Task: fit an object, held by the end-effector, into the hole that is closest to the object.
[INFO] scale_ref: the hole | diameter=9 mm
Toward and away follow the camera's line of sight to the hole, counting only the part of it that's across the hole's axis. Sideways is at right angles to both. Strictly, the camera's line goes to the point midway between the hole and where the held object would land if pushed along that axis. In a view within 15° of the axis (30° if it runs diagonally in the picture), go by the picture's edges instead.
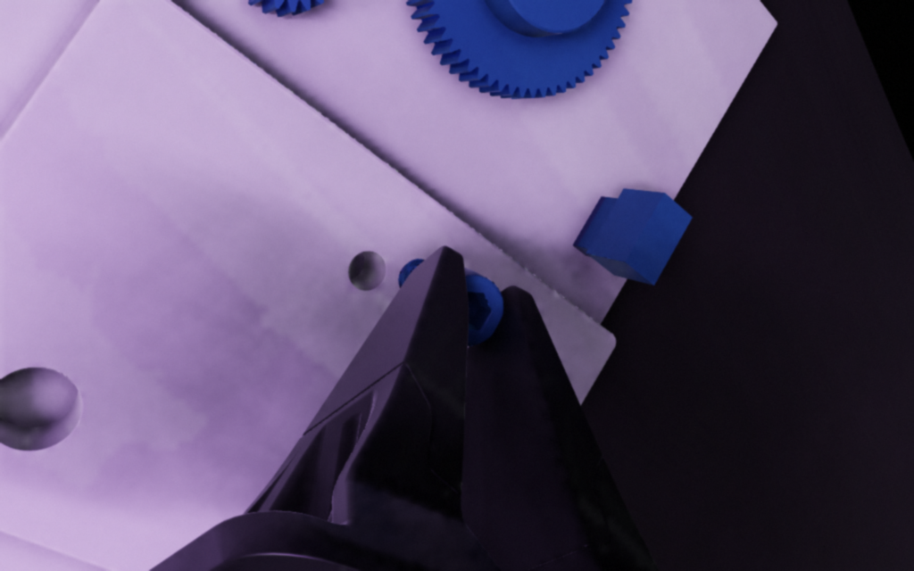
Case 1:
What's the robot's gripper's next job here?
Swing the object's tail end 3° up in the image and 4° away from the camera, pivoting on its leading end. Move the object 2.7 mm down in the image and 1.1 mm toward the camera. Then guide it straight in.
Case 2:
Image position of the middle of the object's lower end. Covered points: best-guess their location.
x=416, y=277
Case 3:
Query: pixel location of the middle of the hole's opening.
x=367, y=271
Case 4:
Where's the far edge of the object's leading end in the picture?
x=433, y=285
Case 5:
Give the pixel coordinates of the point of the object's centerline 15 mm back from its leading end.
x=443, y=293
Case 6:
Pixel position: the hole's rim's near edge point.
x=350, y=263
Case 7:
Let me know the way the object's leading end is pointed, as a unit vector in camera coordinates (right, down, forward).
[-0.38, -0.20, 0.90]
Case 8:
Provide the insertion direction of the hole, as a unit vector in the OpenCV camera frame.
[-0.46, -0.17, 0.87]
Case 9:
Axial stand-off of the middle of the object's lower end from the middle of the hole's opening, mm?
22.3 mm
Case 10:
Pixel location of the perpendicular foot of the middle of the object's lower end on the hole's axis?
x=407, y=288
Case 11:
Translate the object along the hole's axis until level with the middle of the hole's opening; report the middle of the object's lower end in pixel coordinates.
x=376, y=261
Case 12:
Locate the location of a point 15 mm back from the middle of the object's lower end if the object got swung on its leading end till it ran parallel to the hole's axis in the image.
x=449, y=291
